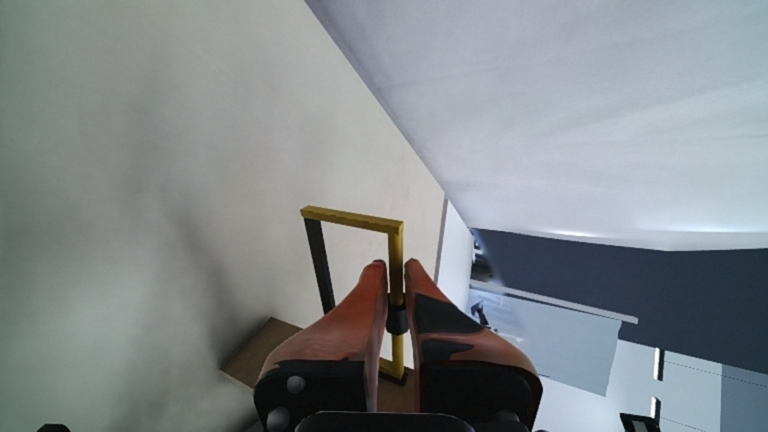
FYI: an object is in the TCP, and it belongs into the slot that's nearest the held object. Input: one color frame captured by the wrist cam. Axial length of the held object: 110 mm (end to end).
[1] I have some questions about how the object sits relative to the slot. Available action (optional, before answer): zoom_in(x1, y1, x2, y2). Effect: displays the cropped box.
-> zoom_in(240, 150, 480, 390)
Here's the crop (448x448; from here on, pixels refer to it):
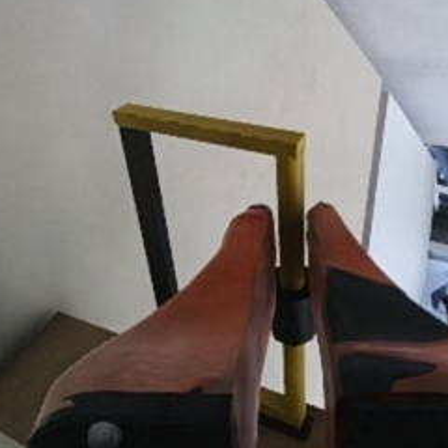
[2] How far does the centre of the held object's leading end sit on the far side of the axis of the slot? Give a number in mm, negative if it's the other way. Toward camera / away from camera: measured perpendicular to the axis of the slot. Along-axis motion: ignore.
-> 2.5
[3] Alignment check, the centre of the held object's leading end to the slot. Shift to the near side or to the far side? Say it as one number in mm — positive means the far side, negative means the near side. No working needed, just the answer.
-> -2.5
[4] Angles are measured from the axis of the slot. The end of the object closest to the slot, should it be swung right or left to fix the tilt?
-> It should be swung right.
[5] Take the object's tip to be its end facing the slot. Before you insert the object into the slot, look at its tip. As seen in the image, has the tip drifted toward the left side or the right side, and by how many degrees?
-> The left side, 5 degrees
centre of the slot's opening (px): [236, 400]
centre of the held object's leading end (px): [232, 390]
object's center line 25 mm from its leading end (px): [227, 344]
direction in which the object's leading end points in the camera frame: [0.04, 0.89, 0.45]
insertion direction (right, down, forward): [0.12, 0.88, 0.45]
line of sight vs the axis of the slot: 33°
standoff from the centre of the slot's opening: 2.5 mm
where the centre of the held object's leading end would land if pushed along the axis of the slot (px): [233, 394]
